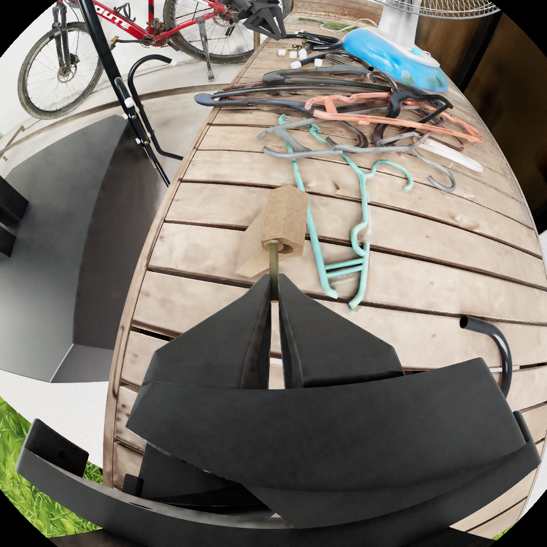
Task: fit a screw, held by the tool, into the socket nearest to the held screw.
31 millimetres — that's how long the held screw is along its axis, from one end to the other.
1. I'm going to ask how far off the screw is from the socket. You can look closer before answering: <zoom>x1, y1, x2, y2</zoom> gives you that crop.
<zoom>220, 190, 350, 320</zoom>
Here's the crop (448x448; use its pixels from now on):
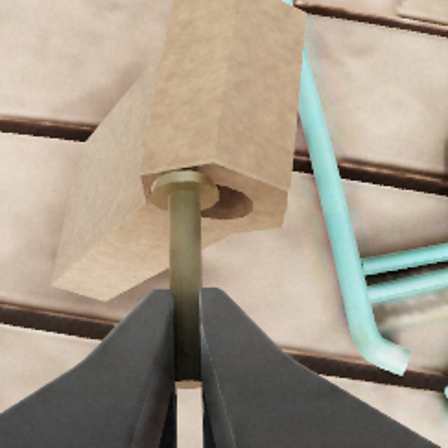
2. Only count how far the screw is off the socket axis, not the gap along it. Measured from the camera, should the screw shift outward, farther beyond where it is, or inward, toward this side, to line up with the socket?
Outward
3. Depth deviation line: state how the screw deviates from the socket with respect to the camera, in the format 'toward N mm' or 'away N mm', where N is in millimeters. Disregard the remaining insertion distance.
toward 7.5 mm
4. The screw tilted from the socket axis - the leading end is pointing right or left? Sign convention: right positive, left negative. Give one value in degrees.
-9
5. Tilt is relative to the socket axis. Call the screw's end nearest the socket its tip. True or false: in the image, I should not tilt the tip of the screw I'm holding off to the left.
True
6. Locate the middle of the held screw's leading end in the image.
(183, 179)
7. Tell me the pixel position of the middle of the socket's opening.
(214, 202)
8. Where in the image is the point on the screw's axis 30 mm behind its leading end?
(188, 377)
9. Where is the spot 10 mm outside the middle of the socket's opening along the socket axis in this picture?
(205, 261)
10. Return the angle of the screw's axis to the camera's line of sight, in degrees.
62 degrees
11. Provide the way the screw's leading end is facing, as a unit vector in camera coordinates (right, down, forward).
[-0.02, -0.93, 0.36]
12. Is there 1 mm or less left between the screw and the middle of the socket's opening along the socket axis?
yes
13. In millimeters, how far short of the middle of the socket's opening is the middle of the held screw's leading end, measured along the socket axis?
0.7 mm
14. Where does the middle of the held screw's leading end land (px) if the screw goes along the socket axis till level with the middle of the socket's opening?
(184, 175)
